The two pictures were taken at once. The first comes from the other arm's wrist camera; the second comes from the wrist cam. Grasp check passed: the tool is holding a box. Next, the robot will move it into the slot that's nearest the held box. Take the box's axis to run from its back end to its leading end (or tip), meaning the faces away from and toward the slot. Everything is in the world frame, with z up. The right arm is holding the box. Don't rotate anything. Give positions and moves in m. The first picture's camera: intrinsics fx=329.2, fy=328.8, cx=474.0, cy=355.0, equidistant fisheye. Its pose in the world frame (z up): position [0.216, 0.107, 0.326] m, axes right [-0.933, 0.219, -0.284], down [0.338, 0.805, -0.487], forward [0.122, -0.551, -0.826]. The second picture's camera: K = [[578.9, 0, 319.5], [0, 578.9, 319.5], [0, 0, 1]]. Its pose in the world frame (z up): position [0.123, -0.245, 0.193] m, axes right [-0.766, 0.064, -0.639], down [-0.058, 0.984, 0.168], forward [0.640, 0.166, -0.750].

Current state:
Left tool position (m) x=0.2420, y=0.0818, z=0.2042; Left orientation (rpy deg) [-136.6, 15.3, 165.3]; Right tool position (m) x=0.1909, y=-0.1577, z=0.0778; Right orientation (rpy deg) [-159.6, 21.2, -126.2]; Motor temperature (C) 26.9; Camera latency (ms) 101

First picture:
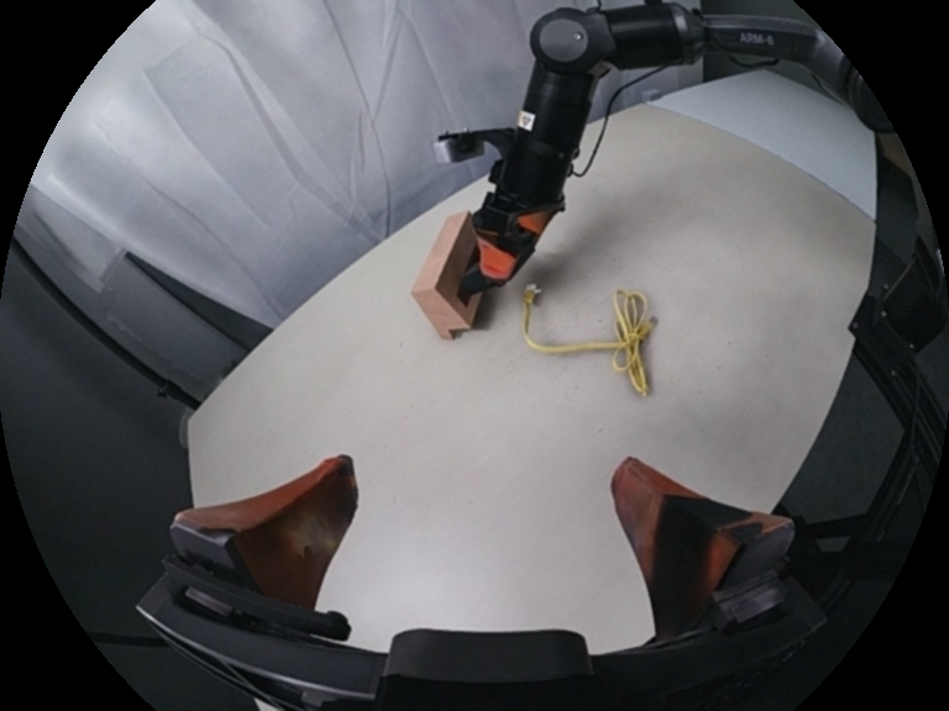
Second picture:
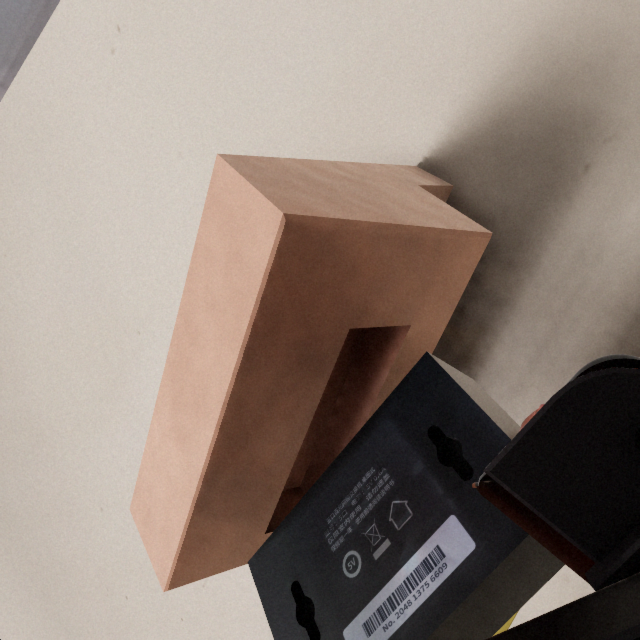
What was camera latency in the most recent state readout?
101 ms

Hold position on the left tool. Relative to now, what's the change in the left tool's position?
x=0.0000, y=0.0000, z=0.0000

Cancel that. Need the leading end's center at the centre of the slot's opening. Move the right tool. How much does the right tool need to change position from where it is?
x=0.0137, y=-0.0062, z=-0.0056
